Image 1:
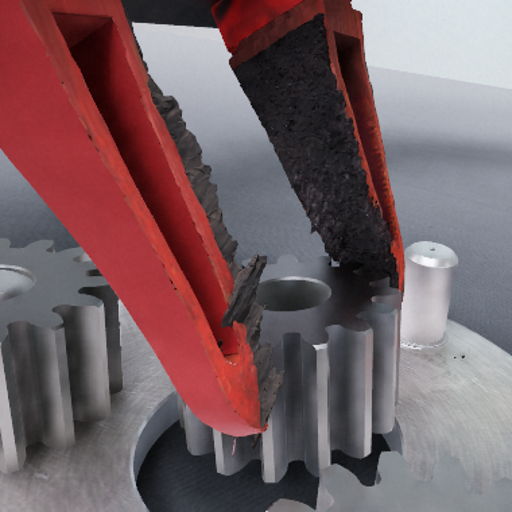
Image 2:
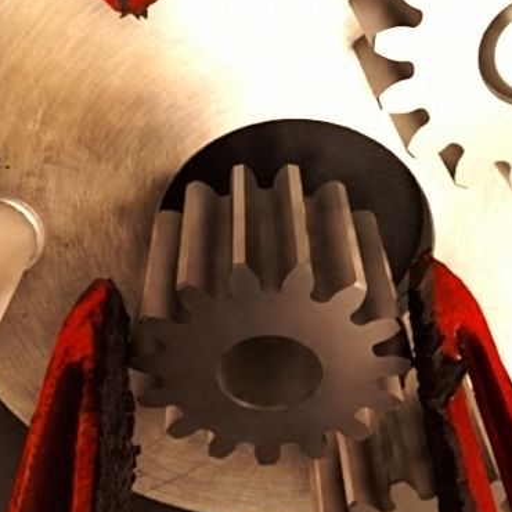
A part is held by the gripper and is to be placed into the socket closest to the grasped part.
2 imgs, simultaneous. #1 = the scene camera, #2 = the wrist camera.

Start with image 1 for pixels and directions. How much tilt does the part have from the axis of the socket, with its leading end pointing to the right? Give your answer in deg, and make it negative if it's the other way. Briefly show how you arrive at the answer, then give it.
Leading end at (293, 406)
20 mm back along its center line: (290, 318)
If it were straight, that would be at (301, 321)
The difference has a component of 11.2 px to the left
At about 5.35 px/mm, that's 11.2 / 5.35 = 2.1 mm
Its tail end leans asin(2.1 / 20) = 6° that way, so its leading end points to the right
=> +6

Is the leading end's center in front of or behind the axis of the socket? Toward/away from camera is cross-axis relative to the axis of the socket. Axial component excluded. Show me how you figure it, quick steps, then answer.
Image 1: leading end at (293, 406), socket at (276, 437)
Image 2: leading end at (263, 261), socket at (292, 248)
Let g be the gap along the axis, d the offset away from image 1's camera, and s the offset to the right in image 1
s ≈ 2.9 mm
In image 1 it looks 5.8 mm out along the axis: 0.74 g + 0.67 d - 0.01 s = 5.8
In image 2 it looks -5.2 mm across the axis (right is positive): -0.85 d - 0.52 s = -5.2
Solving: g = 3.9 mm, d = 4.3 mm
=> Behind

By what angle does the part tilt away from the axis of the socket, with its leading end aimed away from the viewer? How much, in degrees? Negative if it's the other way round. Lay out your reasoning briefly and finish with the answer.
If it were straight, the part would be seen about 50° from end-on
It's seen about 55° from end-on
Its tail end leans 55 - 50 = 5° away from the viewer, so its leading end points toward the viewer
=> -5
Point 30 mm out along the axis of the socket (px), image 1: (286, 304)
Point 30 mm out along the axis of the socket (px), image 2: (304, 359)
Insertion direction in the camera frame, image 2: [0.04, -0.36, 0.93]
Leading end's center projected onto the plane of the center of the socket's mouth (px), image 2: (263, 249)
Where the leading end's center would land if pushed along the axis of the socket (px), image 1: (292, 422)
